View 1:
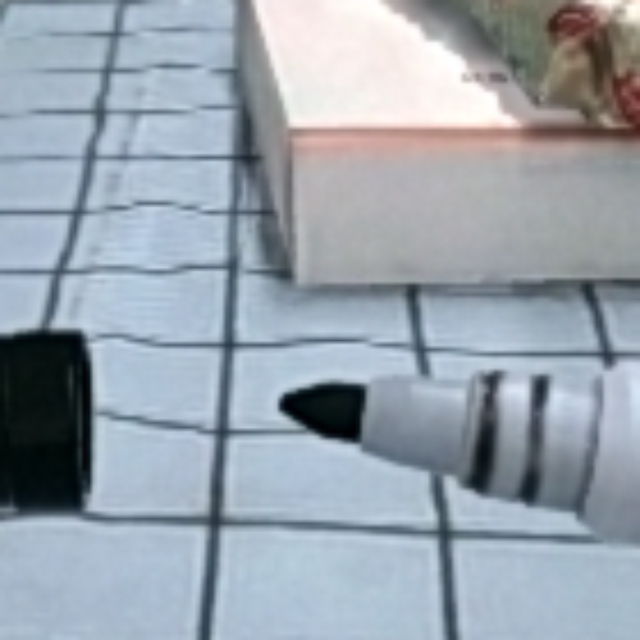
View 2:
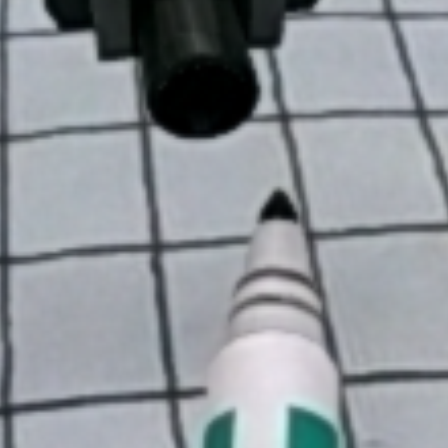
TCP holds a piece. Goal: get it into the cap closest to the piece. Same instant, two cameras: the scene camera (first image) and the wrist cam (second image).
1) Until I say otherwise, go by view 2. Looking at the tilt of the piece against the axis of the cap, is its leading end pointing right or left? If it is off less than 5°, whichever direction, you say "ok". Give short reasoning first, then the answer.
Leading end at (279, 192)
30 mm back along its center line: (274, 368)
If it were straight, that would be at (321, 358)
The difference has a component of 48.0 px left
At about 8.2 px/mm, that's 48.0 / 8.2 = 5.9 mm
Its rear end leans asin(5.9 / 30) = 11° that way, so its leading end points right
Answer: right

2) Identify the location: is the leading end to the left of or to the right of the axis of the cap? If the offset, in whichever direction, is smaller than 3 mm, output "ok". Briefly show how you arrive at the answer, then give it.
Leading end at (279, 192), cap at (204, 100)
Gap along the axis ≈ 17.4 mm
Pushed straight in, it lands at (259, 112)
Its miss has a component of 50.6 px right
Scale that way ≈ 7.11 px/mm
Offset = 50.6 / 7.11 = 7.1 mm
Answer: right

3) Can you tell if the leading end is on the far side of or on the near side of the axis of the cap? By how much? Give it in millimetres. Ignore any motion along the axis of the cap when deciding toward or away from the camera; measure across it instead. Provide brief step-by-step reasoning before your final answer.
View 2: leading end at (279, 192), cap at (204, 100)
View 1: leading end at (279, 402), cap at (87, 421)
Let g be the gap along the axis, d the offset away from view 2's camera, and s the offset to the right in view 2
s ≈ 7.1 mm
In view 2 it looks 14.5 mm out along the axis: 0.64 g + 0.77 d - 0.02 s = 14.5
In view 1 it looks 18.0 mm out along the axis: 1.0 g + 0.06 d + 0.06 s = 18.0
Solving: g = 17.3 mm, d = 4.6 mm
Answer: 4.6 mm to the far side
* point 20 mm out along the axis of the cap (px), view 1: (313, 418)
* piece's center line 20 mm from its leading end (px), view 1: (491, 433)
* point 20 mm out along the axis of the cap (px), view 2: (224, 193)
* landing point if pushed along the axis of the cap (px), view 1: (94, 405)

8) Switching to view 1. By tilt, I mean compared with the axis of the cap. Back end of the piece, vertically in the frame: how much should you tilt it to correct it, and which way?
9°, up

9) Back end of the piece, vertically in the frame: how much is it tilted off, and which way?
9°, down

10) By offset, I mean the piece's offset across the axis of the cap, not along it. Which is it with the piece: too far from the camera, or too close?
Too far from the camera, 8.4 mm.

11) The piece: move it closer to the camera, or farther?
Closer
